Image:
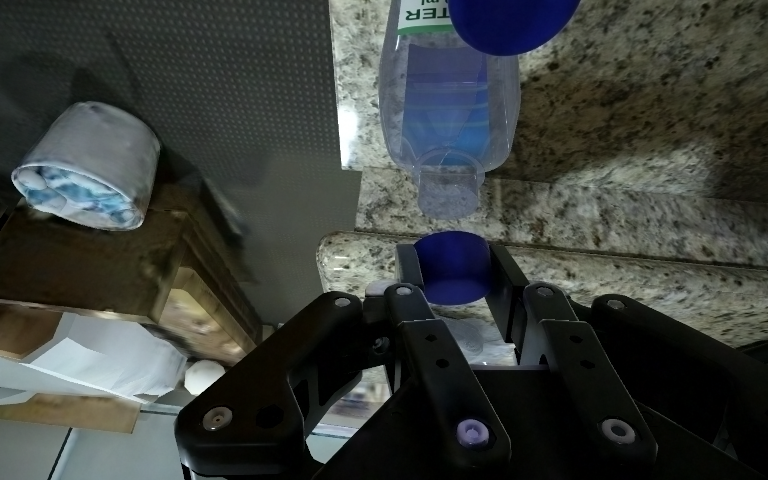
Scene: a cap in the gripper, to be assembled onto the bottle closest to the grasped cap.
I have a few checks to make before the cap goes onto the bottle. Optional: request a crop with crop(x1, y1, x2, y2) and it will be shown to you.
crop(370, 170, 570, 370)
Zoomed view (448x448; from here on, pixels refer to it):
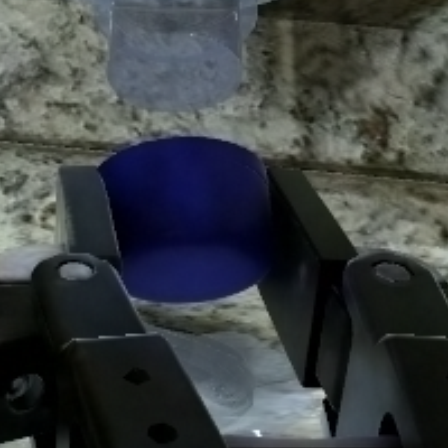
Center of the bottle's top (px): (173, 75)
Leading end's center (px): (177, 180)
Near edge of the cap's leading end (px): (178, 134)
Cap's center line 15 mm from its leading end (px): (184, 257)
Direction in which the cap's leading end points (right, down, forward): [0.00, -0.85, 0.52]
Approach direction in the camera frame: [0.09, -0.86, 0.50]
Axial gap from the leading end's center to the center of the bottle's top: 21.3 mm
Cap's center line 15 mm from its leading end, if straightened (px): (176, 257)
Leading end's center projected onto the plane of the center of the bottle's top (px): (178, 82)

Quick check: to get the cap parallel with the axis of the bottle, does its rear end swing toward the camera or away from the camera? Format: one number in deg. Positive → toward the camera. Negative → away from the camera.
-1

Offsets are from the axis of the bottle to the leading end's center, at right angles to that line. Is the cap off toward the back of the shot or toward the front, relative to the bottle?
Toward the back

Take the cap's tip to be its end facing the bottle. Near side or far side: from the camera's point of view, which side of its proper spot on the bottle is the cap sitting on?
Far side

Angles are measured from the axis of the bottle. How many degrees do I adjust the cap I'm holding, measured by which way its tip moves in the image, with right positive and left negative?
5°

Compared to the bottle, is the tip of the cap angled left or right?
Left.
